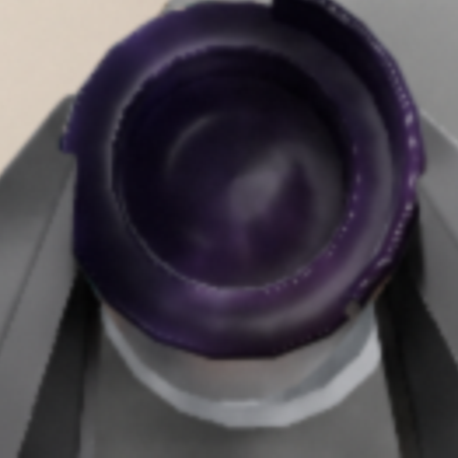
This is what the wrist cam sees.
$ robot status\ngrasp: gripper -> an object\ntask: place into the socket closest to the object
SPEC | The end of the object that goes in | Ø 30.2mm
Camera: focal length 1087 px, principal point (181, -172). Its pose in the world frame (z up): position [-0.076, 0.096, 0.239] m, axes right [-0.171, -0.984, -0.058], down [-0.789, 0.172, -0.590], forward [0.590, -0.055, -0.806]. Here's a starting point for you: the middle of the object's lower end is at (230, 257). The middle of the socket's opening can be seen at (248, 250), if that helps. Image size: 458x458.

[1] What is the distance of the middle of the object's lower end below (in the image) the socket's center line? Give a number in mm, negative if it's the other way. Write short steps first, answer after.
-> Lower end at (230, 257), socket at (248, 250)
Gap along the axis ≈ 9.9 mm
Pushed straight in, it lands at (231, 279)
Its miss has a component of 28.9 px toward the bottom of the picture
Scale that way ≈ 8.23 px/mm
Offset = 28.9 / 8.23 = 3.5 mm
Final answer: 3.5
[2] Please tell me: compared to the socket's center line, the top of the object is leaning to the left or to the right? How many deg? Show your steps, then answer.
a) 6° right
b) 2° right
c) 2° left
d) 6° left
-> Lower end at (230, 257)
30 mm back along its center line: (232, 198)
If it were straight, that would be at (223, 173)
The difference has a component of 8.8 px to the right
At about 10.45 px/mm, that's 8.8 / 10.45 = 0.8 mm
Its top leans asin(0.8 / 30) = 2° that way, so its lower end points to the left
Final answer: b
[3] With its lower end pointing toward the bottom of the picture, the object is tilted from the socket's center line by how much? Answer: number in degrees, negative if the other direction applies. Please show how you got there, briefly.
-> Lower end at (230, 257)
30 mm back along its center line: (232, 198)
If it were straight, that would be at (223, 173)
The difference has a component of 25.1 px toward the bottom of the picture
At about 10.46 px/mm, that's 25.1 / 10.46 = 2.4 mm
Its top leans asin(2.4 / 30) = 5° that way, so its lower end points toward the top of the picture
Final answer: -5
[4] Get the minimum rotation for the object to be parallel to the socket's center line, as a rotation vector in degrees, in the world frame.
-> [-1, 5, 0]
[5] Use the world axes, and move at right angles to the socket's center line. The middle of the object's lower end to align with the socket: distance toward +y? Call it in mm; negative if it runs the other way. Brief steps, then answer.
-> Move to the right ≈ 2.2 mm, along [-0.17, -0.99, 0.00]
Move toward the bottom of the picture ≈ -3.5 mm, along [-0.99, 0.17, 0.00]
y: 2.2 × -0.99 + -3.5 × 0.17 = -2.8 mm
Final answer: -2.8
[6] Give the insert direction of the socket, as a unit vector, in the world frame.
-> [0.00, 0.00, -1.00]
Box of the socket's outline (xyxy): [110, 116, 388, 405]
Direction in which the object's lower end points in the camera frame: [0.03, 0.52, 0.85]
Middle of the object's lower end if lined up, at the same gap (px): (247, 227)
